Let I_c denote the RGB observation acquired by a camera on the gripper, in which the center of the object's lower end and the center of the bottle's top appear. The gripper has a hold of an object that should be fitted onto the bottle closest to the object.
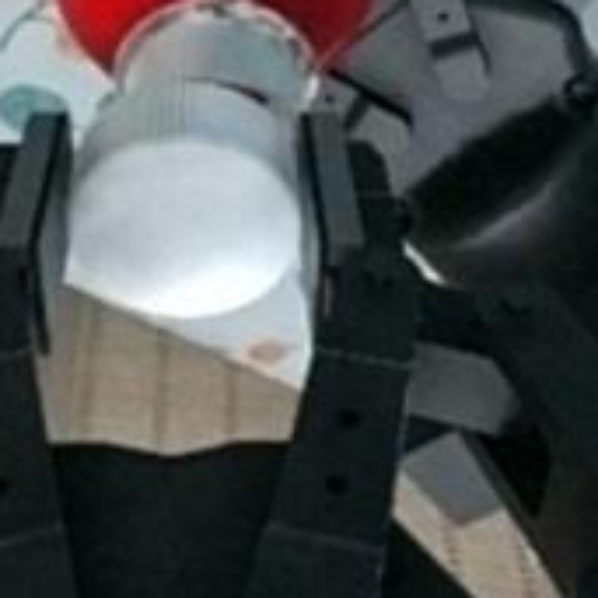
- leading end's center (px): (186, 173)
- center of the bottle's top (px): (214, 142)
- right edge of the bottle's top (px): (303, 143)
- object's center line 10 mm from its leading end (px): (184, 209)
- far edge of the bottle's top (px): (213, 202)
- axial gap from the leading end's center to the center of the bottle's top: 7.5 mm
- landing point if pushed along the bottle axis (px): (187, 144)
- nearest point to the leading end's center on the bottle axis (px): (214, 171)
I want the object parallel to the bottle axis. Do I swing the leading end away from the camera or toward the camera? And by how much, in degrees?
9° toward
